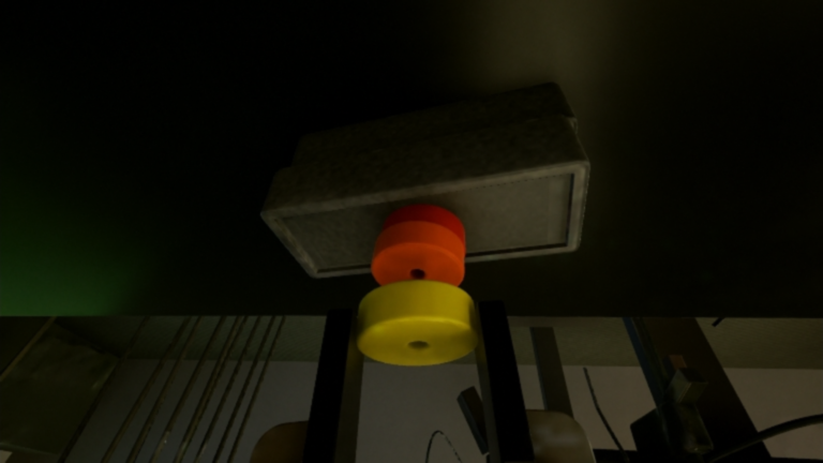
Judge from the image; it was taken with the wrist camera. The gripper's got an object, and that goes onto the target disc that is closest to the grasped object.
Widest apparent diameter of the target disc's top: 94 px
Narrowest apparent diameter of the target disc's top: 54 px
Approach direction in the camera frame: [0.06, -0.74, 0.67]
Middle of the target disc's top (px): [417, 275]
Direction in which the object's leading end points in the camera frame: [-0.02, -0.77, 0.64]
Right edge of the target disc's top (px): [464, 278]
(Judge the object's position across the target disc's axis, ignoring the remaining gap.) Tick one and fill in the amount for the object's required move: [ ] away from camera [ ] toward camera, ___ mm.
Away from camera, 11.1 mm
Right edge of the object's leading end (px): [473, 307]
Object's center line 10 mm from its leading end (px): [417, 340]
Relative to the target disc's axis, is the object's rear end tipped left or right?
Right
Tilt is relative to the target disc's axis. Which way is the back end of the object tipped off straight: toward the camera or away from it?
The back end is tipped away from the camera.
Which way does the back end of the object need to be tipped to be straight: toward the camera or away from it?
The back end needs to be tipped toward the camera.
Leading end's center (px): [416, 308]
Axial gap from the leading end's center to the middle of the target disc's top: 1.98 cm
